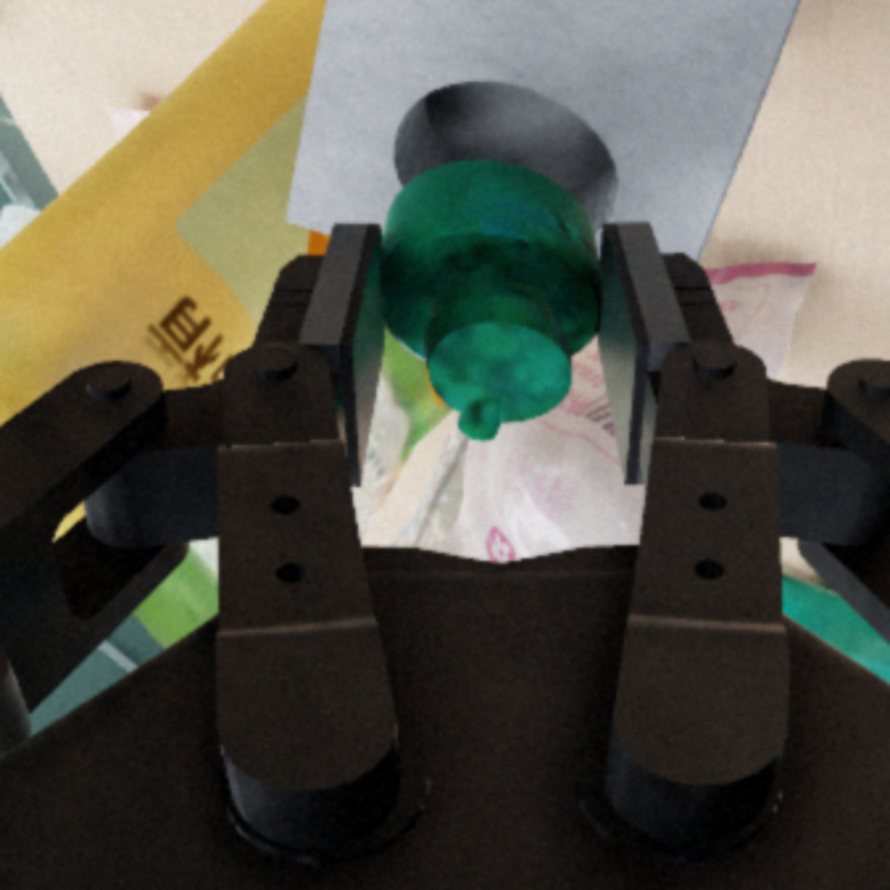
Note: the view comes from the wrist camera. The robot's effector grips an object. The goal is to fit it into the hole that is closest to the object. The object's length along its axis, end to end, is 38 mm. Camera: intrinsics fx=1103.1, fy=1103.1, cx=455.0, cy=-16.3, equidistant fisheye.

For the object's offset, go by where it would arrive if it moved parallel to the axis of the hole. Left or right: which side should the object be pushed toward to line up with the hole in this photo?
left
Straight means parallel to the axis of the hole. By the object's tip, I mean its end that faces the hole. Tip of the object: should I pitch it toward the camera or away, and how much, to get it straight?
Toward, 6°
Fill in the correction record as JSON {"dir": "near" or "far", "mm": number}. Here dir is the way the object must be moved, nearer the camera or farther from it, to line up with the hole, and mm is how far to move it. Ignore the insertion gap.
{"dir": "near", "mm": 4.9}
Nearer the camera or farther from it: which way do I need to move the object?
Nearer the camera.
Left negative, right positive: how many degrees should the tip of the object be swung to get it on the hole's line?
12°
